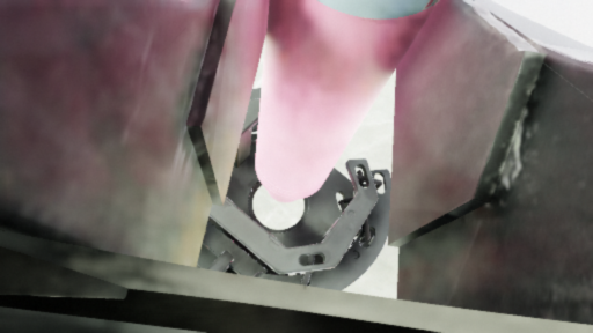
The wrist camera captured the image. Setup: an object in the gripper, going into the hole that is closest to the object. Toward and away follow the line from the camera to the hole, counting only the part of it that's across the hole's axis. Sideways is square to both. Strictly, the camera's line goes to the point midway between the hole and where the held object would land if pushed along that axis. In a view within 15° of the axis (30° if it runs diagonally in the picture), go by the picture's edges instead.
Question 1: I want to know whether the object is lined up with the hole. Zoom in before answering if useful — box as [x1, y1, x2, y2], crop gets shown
[240, 80, 400, 240]
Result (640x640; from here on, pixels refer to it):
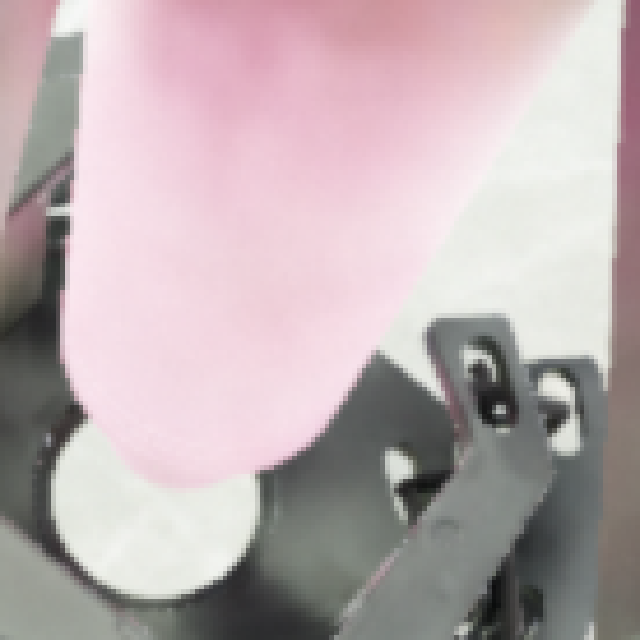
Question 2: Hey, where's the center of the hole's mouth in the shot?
x=155, y=489
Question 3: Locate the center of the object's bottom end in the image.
x=177, y=430
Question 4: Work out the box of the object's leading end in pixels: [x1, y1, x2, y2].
[110, 367, 243, 494]
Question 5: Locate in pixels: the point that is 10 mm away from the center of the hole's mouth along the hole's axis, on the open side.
x=164, y=469
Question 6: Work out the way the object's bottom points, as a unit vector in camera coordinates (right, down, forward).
[-0.12, 0.32, 0.94]
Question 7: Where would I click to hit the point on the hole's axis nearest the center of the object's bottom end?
x=165, y=467
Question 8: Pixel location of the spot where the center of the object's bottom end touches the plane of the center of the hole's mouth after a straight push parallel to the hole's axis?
x=167, y=454
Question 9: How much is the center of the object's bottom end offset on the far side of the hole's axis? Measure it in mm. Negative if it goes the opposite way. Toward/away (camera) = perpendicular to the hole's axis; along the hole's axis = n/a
5
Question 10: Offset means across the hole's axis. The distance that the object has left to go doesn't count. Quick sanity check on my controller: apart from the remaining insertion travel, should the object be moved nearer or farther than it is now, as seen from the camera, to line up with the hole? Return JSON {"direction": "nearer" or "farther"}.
{"direction": "nearer"}
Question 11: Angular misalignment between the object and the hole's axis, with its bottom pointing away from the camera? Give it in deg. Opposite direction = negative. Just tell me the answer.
1
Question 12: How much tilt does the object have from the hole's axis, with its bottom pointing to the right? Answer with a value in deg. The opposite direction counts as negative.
1
